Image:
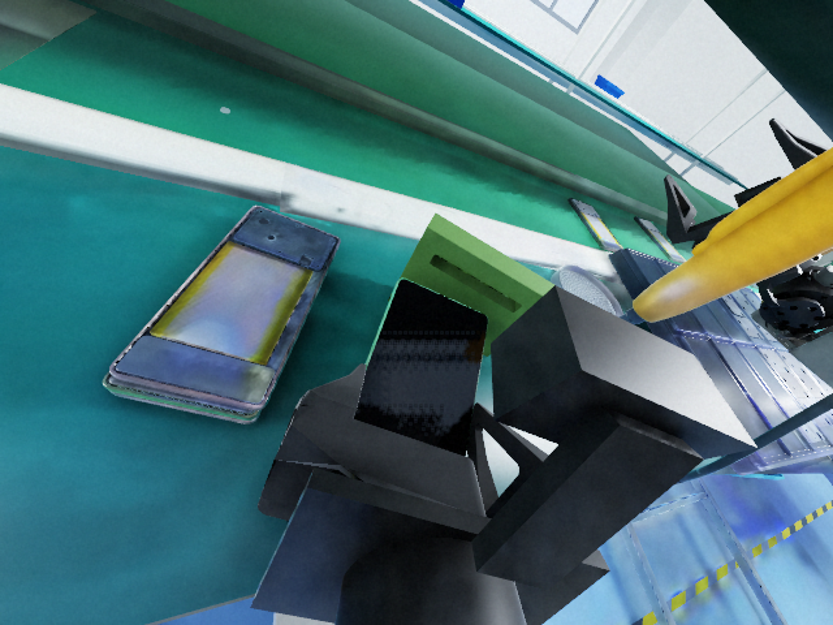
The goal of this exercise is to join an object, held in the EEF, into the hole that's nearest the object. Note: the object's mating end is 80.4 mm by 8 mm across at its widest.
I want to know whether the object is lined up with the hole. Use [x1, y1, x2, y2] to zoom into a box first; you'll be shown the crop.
[340, 230, 610, 500]
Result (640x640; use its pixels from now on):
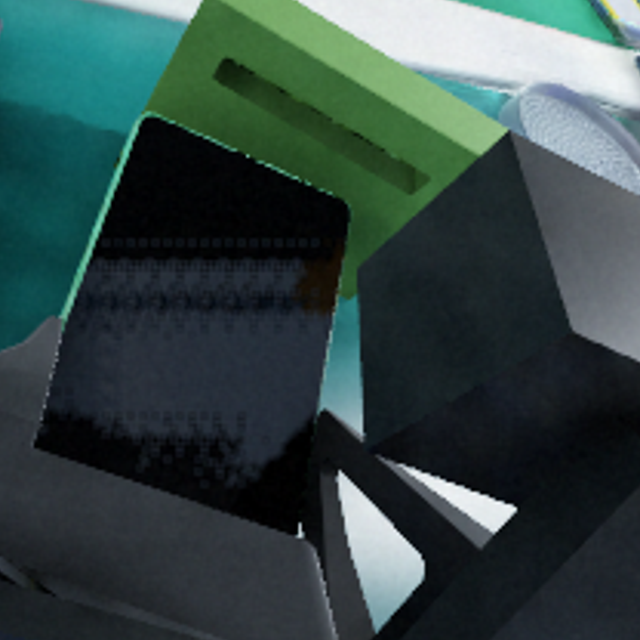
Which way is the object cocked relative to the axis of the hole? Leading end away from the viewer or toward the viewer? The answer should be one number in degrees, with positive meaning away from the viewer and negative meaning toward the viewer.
-14.2
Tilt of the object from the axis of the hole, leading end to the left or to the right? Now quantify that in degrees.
4.2 degrees left
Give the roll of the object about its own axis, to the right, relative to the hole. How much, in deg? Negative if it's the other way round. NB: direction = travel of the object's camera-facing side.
0.8
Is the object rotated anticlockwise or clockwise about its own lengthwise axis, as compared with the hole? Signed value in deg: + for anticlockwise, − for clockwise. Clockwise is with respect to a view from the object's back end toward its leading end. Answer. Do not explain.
-0.8
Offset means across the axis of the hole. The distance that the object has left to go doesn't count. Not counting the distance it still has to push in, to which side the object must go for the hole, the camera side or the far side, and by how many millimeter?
To the camera side, 5 mm.
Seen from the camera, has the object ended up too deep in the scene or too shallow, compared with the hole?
Too deep
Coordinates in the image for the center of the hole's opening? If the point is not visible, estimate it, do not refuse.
[321, 128]
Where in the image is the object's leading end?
[247, 159]
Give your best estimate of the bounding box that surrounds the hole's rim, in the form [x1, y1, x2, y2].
[210, 54, 433, 196]
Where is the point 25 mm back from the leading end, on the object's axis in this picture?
[230, 224]
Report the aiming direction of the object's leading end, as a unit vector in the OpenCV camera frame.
[0.27, -0.85, 0.46]
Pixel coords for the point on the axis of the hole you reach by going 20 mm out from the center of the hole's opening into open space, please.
[310, 166]
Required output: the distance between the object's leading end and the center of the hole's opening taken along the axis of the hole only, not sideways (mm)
21
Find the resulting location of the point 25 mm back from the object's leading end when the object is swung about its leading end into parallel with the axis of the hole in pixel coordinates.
[227, 212]
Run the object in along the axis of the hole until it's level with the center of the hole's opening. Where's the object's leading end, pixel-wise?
[262, 120]
